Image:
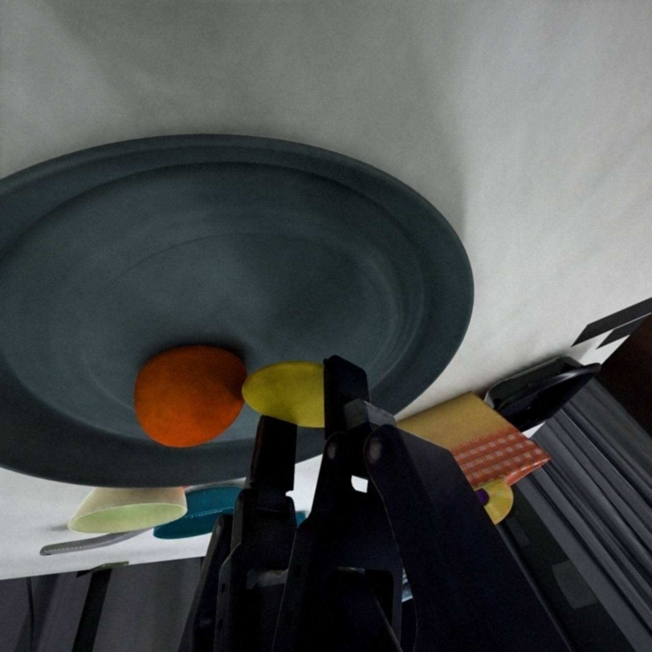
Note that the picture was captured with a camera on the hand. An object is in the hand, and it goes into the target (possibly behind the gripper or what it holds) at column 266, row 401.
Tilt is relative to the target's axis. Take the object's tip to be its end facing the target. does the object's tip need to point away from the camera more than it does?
no
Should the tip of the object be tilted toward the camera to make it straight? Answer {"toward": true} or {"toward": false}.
{"toward": true}
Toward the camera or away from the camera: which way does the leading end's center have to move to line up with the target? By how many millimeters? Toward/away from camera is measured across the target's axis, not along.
Away, 11.8 mm
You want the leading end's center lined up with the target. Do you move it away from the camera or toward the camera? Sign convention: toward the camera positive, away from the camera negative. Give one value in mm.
-11.8
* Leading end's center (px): (310, 395)
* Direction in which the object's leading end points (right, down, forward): [-0.02, -0.71, 0.70]
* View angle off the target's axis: 61°
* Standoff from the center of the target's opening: 9.9 mm
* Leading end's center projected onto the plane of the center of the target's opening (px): (306, 380)
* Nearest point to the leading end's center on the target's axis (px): (268, 417)
